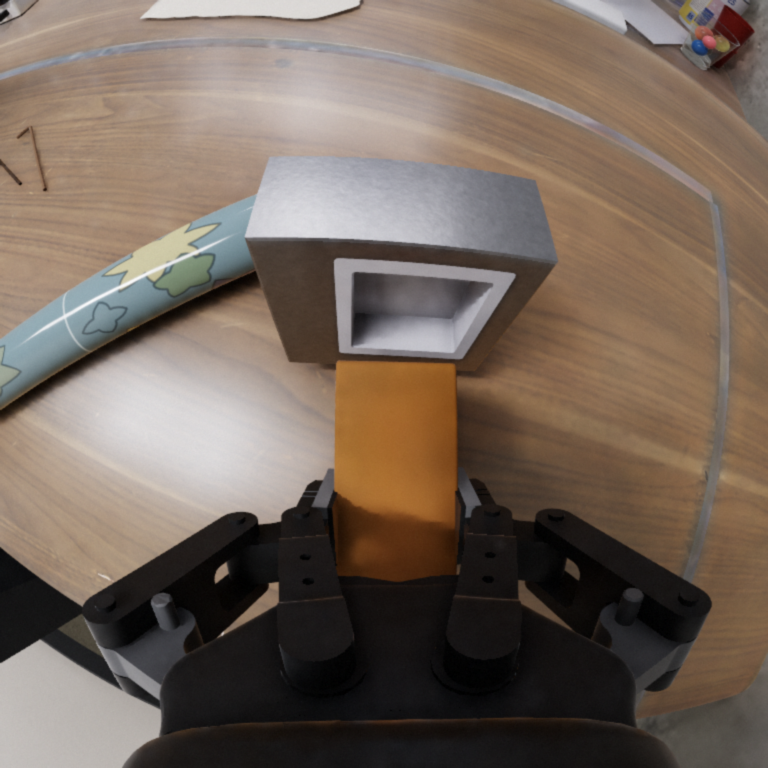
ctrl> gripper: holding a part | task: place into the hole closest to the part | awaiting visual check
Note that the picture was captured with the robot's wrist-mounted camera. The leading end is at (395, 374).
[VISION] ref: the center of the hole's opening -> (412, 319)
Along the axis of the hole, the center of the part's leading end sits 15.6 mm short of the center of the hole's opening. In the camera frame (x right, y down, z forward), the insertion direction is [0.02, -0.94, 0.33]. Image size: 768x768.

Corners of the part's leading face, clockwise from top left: (335, 358), (456, 362), (439, 386), (351, 384)
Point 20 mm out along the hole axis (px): (412, 368)
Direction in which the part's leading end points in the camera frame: [0.03, -0.99, 0.17]
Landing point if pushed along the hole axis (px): (396, 340)

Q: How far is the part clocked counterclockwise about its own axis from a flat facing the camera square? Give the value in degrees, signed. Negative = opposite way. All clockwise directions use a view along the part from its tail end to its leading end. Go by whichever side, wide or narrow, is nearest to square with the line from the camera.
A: 0.0

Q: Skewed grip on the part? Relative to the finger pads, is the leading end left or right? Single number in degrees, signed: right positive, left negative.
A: 2.2

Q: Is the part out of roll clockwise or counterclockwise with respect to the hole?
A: Counterclockwise

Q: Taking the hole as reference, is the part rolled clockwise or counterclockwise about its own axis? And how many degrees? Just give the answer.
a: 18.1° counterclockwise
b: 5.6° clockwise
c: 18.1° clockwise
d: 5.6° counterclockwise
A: d

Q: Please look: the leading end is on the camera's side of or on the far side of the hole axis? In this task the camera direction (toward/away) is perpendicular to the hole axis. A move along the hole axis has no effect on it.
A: Far side

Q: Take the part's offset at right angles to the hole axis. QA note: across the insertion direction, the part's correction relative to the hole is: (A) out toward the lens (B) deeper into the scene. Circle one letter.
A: A

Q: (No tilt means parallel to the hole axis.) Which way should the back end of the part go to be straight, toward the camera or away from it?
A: Toward the camera, by 9.7°.

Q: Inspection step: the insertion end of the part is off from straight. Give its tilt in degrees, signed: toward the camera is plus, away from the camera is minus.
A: 9.7°

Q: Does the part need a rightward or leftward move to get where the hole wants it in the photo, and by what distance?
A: Rightward, 6.5 mm

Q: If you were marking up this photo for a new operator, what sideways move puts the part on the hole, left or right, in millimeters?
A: Right, 6.5 mm
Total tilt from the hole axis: 9.7°
